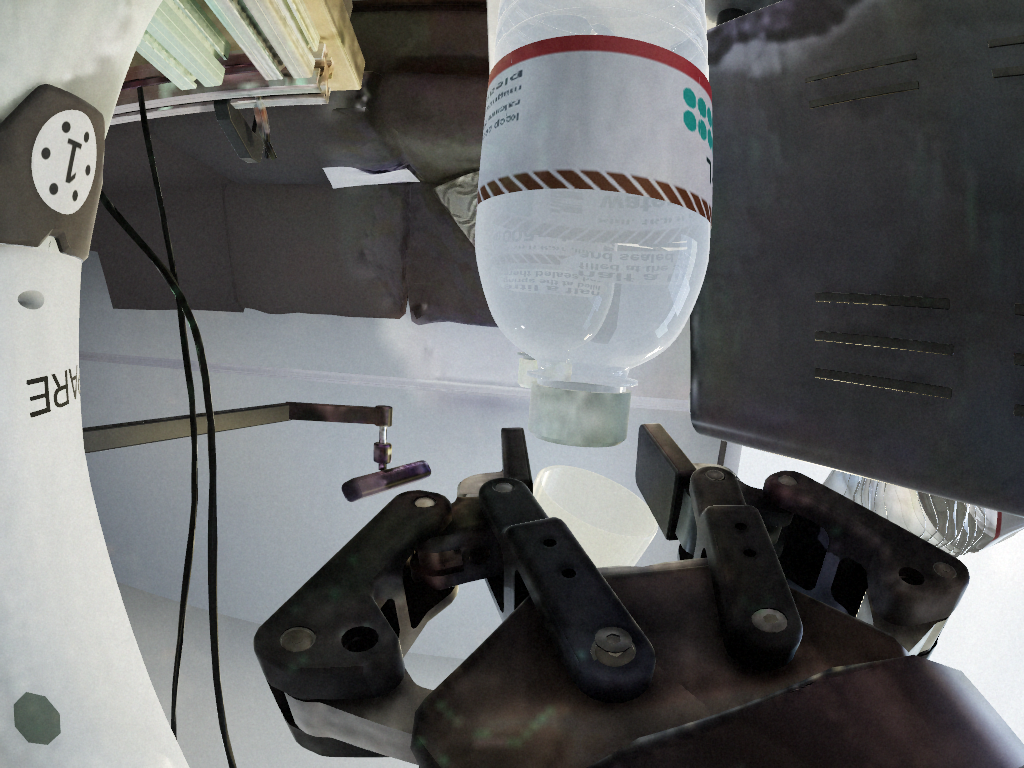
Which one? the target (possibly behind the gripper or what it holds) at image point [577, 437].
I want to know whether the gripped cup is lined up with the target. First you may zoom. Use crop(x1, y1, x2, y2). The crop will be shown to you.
crop(500, 370, 730, 600)
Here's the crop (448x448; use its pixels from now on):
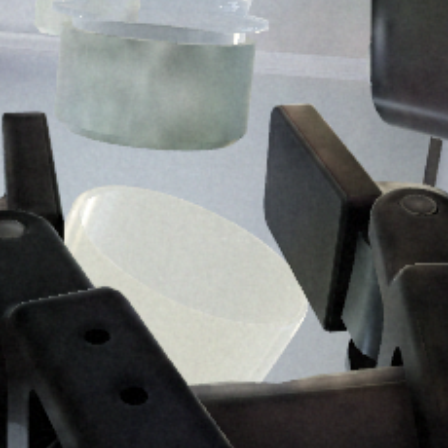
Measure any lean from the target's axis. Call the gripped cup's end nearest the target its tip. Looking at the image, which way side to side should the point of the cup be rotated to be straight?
Left
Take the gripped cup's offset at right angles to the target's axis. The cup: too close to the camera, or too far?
Too far
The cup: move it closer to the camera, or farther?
Closer
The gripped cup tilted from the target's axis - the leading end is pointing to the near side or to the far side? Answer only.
Near side
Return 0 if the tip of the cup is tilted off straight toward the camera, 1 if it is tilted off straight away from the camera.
0
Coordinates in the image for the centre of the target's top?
(150, 131)
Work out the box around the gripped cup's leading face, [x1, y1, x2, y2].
[72, 184, 309, 328]
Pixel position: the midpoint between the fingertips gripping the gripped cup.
(154, 163)
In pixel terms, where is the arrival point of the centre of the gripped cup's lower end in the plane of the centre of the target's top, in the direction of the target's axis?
(207, 127)
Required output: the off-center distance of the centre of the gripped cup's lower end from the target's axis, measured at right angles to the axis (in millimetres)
11
